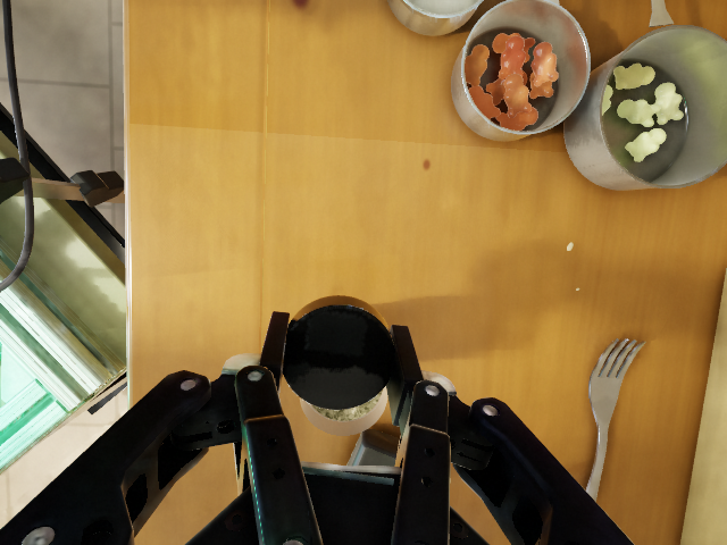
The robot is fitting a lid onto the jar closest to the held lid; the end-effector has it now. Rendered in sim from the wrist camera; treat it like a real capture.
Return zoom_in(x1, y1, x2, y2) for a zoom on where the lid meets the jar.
zoom_in(160, 170, 460, 470)
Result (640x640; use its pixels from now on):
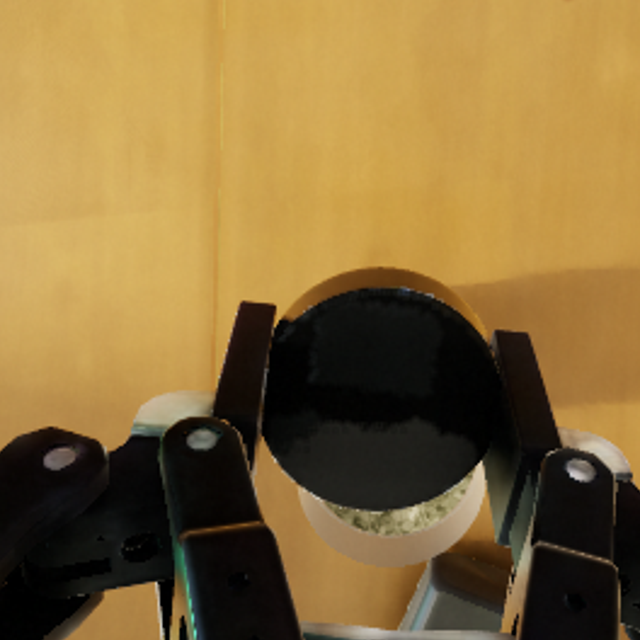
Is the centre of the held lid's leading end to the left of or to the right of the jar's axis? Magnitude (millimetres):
left, 3.1 mm
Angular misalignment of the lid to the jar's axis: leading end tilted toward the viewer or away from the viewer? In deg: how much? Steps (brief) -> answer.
Leading end at [379, 375]
10 mm back along its center line: [380, 399]
If it were straight, that would be at [378, 391]
The difference has a component of 7.2 px away from the viewer
At about 5.23 px/mm, that's 7.2 / 5.23 = 1.4 mm
Its back end leans asin(1.4 / 10) = 8° that way, so its leading end points toward the viewer
Answer: toward, 8°
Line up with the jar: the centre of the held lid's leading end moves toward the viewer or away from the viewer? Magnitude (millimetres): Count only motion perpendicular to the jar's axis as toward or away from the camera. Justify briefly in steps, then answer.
Leading end at [379, 375], jar at [392, 456]
Gap along the axis ≈ 19.6 mm
Pushed straight on, it lands at [381, 349]
Its miss has a component of 106.8 px toward the viewer
Scale that way ≈ 4.41 px/mm
Offset = 106.8 / 4.41 = 24.2 mm
Answer: away, 24.2 mm
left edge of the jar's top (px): [307, 454]
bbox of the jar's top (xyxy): [309, 376, 474, 534]
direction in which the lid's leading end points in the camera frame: [-0.08, -0.26, 0.96]
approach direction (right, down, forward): [-0.04, -0.12, 0.99]
